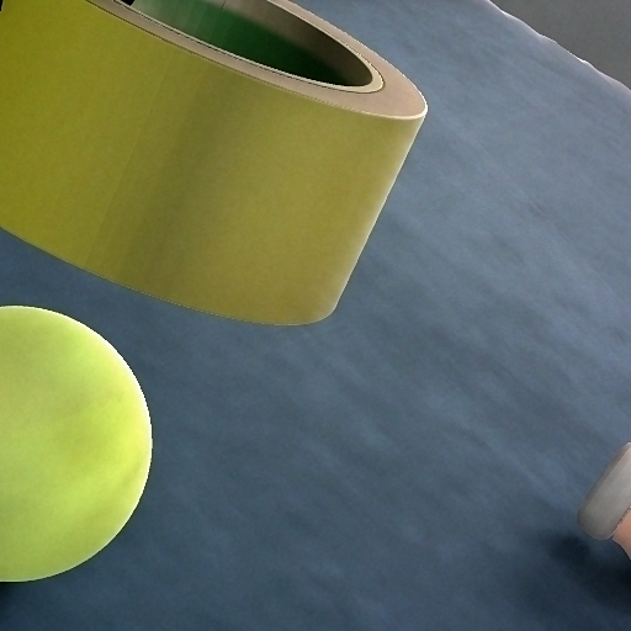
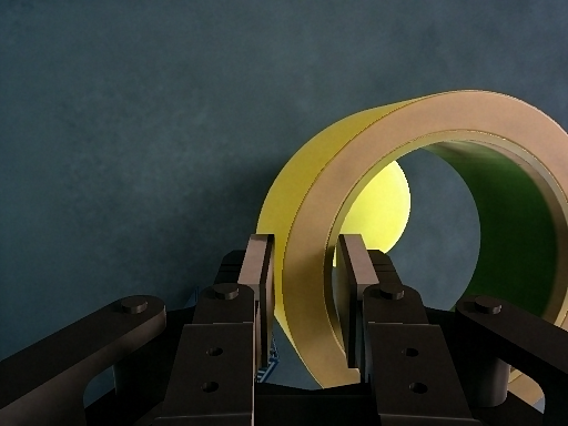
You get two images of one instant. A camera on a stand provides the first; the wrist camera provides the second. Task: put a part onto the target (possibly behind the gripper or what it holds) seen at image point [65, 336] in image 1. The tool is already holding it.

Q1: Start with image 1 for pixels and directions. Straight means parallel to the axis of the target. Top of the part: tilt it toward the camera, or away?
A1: Toward
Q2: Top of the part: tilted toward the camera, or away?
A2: Away
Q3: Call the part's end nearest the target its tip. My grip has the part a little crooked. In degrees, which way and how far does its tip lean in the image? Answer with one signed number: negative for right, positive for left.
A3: -3°
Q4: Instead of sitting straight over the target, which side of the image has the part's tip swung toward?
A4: Right
